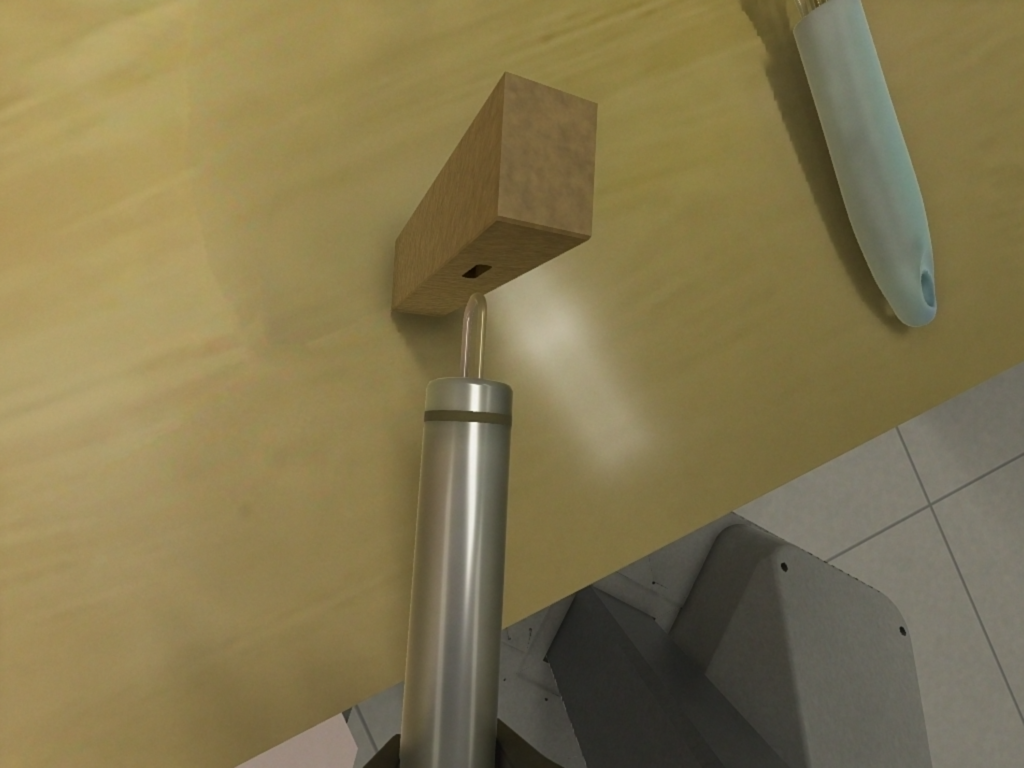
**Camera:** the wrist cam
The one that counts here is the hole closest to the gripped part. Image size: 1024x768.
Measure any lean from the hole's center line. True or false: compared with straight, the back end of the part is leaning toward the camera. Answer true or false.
true
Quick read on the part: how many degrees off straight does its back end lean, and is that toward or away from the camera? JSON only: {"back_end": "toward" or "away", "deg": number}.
{"back_end": "toward", "deg": 6}
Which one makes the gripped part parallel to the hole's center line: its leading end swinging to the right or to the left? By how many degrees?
0°
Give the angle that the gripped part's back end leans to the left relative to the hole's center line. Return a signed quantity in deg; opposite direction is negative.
0
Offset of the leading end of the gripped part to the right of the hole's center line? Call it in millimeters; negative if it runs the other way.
0
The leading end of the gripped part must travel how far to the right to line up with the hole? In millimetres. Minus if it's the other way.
0
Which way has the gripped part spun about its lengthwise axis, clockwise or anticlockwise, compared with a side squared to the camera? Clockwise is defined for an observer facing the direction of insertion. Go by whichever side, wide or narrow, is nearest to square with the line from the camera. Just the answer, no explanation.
Clockwise
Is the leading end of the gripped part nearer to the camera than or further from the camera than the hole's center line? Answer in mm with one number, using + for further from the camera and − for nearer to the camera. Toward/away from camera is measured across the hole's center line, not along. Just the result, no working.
-4
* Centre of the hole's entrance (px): (476, 271)
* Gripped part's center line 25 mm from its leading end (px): (469, 402)
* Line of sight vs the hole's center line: 75°
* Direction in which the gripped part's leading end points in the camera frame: [0.05, -0.99, 0.14]
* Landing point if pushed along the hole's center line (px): (477, 266)
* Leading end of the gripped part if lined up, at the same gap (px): (474, 297)
